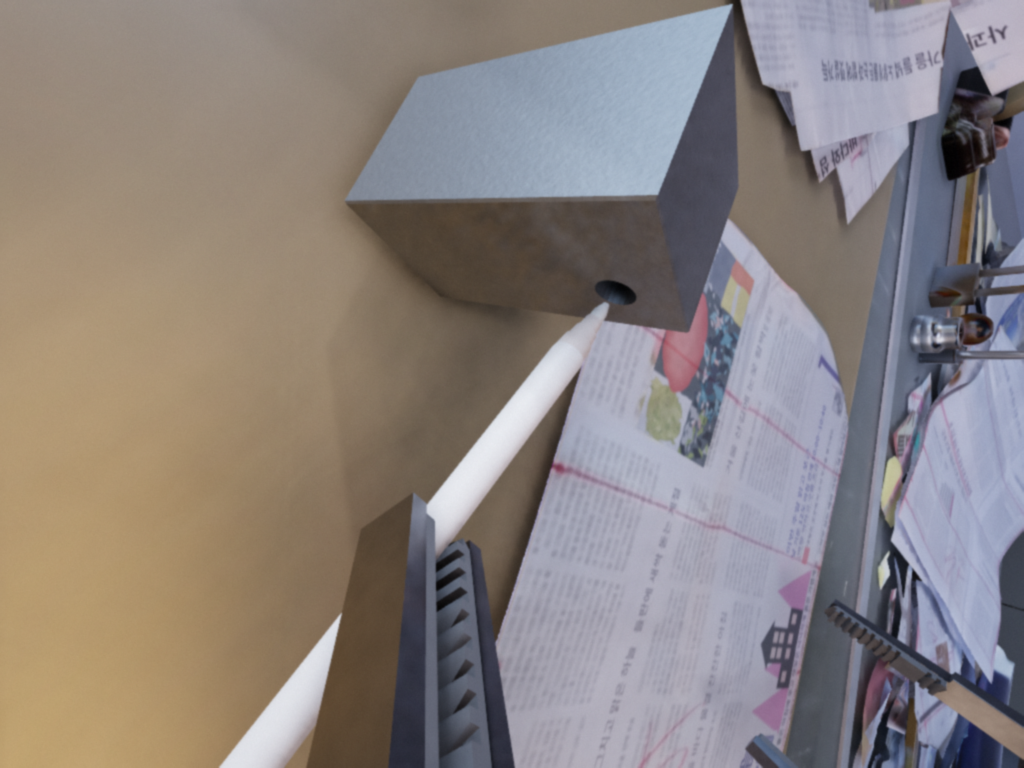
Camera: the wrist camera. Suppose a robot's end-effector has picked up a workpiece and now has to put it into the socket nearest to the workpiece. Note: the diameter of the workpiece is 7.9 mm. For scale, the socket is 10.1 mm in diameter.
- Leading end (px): (606, 303)
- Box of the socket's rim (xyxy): [594, 280, 636, 304]
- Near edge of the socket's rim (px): (619, 282)
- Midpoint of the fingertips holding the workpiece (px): (423, 543)
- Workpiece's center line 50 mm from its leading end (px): (481, 468)
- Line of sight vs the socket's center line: 61°
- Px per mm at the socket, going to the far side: 2.1
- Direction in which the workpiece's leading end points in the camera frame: [0.58, -0.73, 0.36]
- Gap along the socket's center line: 1.9 mm
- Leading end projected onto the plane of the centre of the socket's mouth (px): (609, 297)
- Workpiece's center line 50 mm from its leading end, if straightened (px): (528, 500)

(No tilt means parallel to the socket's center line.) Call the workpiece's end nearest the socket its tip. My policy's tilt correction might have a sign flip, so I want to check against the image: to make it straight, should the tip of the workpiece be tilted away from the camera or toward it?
The tip should be tilted toward the camera.

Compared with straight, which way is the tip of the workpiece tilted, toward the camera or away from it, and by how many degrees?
Away from the camera, 10°

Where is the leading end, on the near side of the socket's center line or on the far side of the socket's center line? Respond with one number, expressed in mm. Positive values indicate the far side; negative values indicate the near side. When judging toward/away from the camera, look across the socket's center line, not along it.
+2.8

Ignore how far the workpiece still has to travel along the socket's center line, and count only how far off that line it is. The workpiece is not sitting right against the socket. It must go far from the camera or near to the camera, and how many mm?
Near to the camera, by 2.8 mm.

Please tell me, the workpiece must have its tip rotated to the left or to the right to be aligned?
To the left.

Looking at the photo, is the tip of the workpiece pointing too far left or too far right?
It's pointing too far right.
